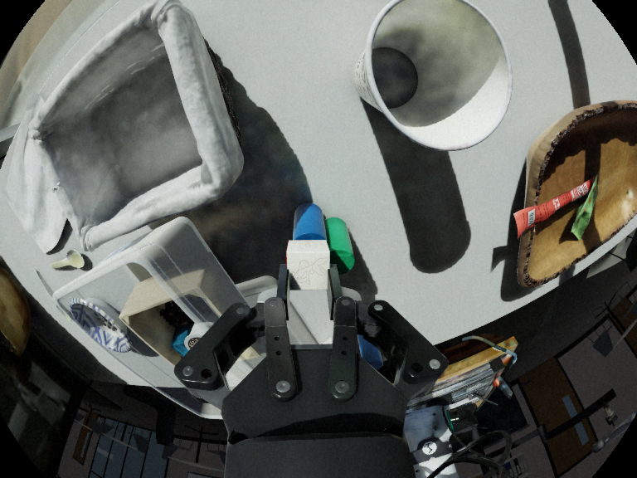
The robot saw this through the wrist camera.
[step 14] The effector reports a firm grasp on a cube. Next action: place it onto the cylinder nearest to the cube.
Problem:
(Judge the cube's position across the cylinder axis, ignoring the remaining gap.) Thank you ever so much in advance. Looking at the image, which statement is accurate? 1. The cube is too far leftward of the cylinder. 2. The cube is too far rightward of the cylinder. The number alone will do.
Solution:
1

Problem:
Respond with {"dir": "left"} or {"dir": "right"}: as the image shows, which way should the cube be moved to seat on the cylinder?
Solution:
{"dir": "right"}

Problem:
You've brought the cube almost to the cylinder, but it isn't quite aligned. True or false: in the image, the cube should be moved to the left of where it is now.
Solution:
False

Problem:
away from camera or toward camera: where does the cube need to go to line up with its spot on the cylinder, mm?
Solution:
toward camera, 4 mm

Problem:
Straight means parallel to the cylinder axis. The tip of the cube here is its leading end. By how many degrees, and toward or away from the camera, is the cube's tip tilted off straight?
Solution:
16.6 degrees, away from the camera.

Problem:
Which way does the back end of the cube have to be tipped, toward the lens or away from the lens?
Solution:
Away from the lens

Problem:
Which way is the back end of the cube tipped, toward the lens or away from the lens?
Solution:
Toward the lens
